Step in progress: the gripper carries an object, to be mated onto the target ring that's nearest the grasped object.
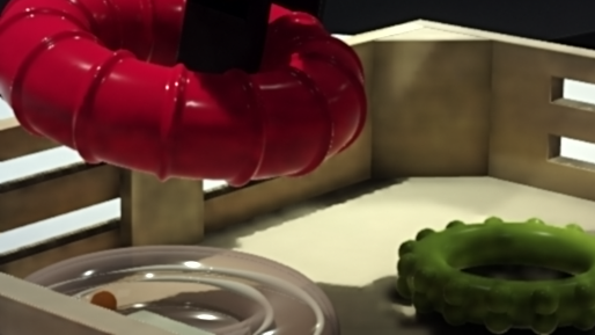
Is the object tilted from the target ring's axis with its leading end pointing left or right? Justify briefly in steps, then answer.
Leading end at (172, 123)
20 mm back along its center line: (184, 48)
If it were straight, that would be at (171, 45)
The difference has a component of 12.8 px right
At about 4.07 px/mm, that's 12.8 / 4.07 = 3.1 mm
Its upper end leans asin(3.1 / 20) = 9° that way, so its leading end points left
Answer: left
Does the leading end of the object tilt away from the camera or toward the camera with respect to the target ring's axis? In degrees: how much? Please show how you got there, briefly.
If it were straight, the object would be seen about 75° from end-on
It's seen about 68° from end-on
Its upper end leans 75 - 68 = 7° toward the camera, so its leading end points away from the camera
Answer: away, 7°
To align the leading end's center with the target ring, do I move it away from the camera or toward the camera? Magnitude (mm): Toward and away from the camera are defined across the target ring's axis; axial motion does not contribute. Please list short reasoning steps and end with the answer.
Leading end at (172, 123), target ring at (163, 289)
Gap along the axis ≈ 34.6 mm
Pushed straight on, it lands at (173, 254)
Its miss has a component of 35.2 px away from the camera
Scale that way ≈ 1.35 px/mm
Offset = 35.2 / 1.35 = 26.1 mm
Answer: toward, 26.1 mm
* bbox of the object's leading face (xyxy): [12, 64, 326, 191]
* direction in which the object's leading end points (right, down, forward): [-0.19, 0.92, 0.35]
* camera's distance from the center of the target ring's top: 43.4 cm
